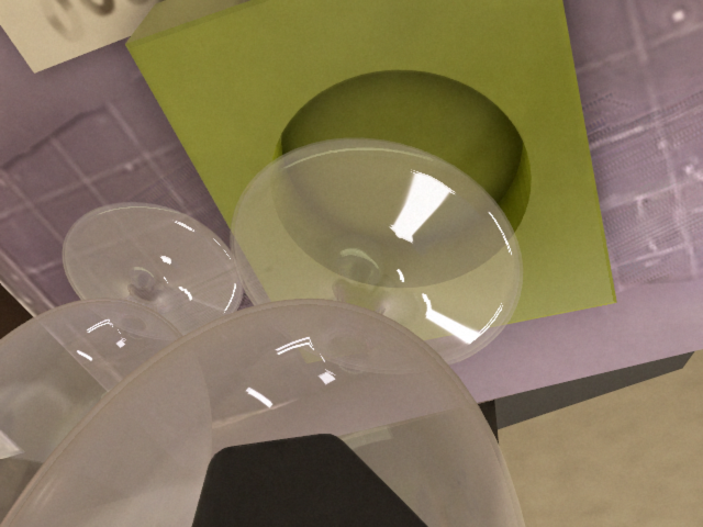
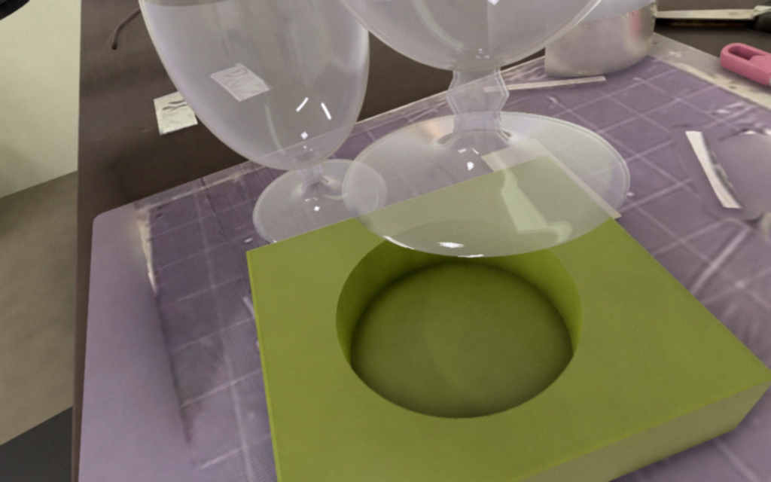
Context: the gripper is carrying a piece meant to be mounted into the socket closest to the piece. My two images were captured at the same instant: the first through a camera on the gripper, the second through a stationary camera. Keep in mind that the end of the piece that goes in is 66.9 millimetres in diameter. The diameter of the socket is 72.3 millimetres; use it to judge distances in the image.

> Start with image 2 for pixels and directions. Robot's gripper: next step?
Swing the piece's rear end 8 degrees to the near side, pivoting on its leading end. Move the piece 8.2 mm left and 5.7 mm to the near side. Then push it straight in.
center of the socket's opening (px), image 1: (398, 191)
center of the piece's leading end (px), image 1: (371, 267)
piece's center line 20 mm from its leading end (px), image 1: (353, 327)
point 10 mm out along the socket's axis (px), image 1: (397, 212)
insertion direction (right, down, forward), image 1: [0.07, -0.64, 0.77]
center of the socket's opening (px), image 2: (453, 302)
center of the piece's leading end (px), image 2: (477, 172)
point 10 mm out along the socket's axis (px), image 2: (451, 280)
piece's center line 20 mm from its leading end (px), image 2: (477, 92)
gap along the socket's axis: 43.6 mm
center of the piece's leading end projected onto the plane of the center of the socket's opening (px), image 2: (480, 286)
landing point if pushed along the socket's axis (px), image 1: (380, 164)
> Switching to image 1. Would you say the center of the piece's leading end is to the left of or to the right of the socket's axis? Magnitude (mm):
5.6 mm left
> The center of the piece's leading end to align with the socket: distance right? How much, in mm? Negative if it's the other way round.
5.6
